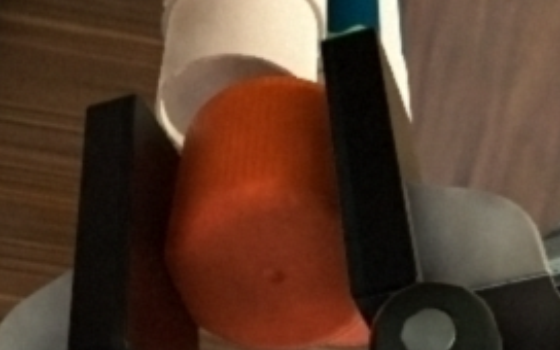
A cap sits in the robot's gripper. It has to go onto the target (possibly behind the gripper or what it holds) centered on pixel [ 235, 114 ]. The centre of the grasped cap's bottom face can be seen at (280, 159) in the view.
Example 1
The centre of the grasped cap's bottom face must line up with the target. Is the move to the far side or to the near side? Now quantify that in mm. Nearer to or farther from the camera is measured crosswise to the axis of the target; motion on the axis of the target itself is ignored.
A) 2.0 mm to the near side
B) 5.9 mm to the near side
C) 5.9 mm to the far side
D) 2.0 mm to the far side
D

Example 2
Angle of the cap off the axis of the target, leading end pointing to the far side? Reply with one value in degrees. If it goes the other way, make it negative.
12

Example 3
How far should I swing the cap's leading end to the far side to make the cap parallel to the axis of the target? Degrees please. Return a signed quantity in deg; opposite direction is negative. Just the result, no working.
-12
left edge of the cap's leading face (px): (182, 151)
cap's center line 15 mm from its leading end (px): (276, 227)
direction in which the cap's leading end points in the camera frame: [0.08, -0.52, 0.85]
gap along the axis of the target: 10.2 mm
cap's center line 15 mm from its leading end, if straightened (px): (276, 244)
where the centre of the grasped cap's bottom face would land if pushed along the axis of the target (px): (282, 108)
